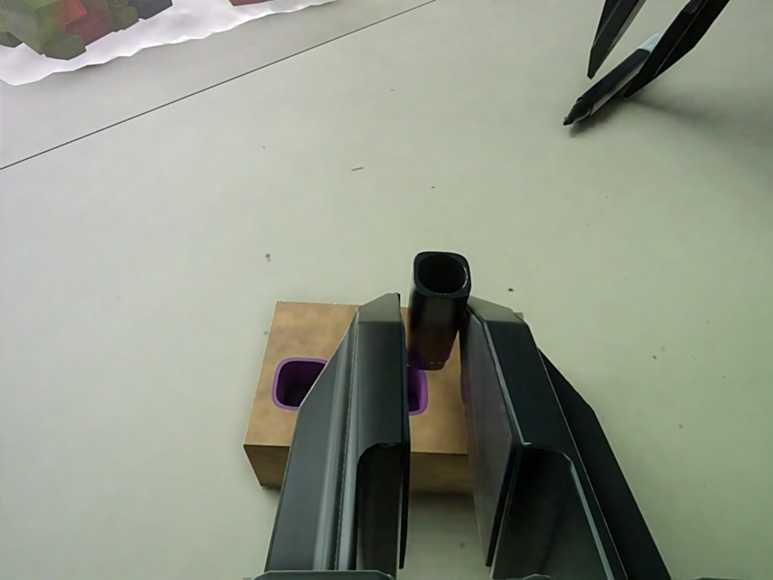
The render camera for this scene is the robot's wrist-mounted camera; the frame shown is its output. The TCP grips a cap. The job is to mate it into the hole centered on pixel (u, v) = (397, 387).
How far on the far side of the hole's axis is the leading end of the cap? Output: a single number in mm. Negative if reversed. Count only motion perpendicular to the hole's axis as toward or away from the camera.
6
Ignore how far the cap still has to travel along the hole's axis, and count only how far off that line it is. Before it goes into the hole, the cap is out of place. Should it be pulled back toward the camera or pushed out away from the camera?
Pulled back
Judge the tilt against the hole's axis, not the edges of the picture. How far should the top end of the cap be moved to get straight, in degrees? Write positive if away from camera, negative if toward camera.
+7°
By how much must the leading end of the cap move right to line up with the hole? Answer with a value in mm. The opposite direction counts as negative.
-5
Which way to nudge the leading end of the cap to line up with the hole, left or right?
Left
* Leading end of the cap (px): (425, 353)
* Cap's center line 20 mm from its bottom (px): (434, 309)
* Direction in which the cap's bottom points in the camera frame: [-0.03, 0.56, 0.83]
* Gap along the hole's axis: 8 mm
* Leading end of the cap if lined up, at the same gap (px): (399, 370)
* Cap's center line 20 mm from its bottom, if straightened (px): (435, 300)
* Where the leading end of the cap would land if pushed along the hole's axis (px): (422, 370)
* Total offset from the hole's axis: 8 mm
